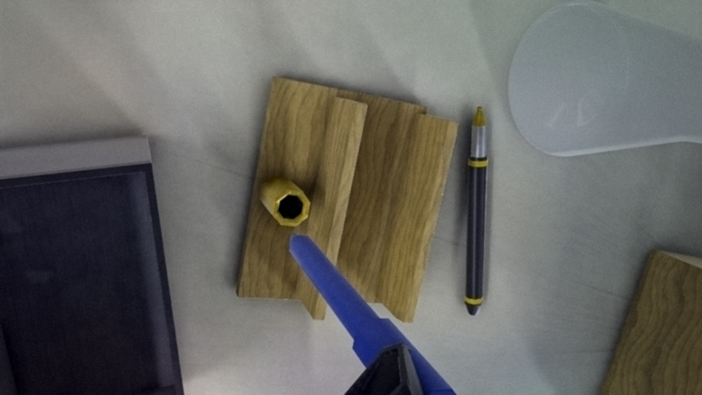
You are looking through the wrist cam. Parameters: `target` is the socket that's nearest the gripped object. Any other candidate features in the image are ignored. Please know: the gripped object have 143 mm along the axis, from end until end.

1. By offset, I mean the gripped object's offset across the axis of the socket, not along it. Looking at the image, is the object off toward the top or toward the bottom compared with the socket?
It's off toward the bottom of the image.

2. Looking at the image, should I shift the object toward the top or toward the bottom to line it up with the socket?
Shift it toward the top of the image.
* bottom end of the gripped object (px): (293, 236)
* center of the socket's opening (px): (291, 207)
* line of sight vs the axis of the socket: 21.6°
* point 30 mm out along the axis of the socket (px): (310, 227)
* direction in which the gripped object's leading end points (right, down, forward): [-0.33, -0.24, 0.91]
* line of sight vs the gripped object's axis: 22.8°
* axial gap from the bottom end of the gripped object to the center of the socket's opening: 9 mm
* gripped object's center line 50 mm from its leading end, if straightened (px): (328, 278)
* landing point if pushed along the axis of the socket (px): (287, 229)
